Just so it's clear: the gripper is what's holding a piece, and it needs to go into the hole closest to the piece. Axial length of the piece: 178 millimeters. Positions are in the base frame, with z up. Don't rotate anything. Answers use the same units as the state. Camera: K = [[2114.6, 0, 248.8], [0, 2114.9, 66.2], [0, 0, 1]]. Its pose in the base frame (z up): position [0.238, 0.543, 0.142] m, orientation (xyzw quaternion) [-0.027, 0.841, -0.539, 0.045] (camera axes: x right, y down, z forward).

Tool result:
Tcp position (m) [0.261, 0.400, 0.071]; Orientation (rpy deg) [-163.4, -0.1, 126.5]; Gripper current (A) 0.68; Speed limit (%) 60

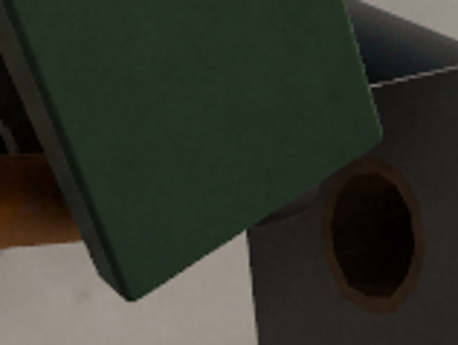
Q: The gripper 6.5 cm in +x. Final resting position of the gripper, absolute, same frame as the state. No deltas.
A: [0.326, 0.400, 0.071]
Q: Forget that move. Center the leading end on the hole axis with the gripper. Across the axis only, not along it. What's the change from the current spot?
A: [-0.001, 0.003, -0.004]
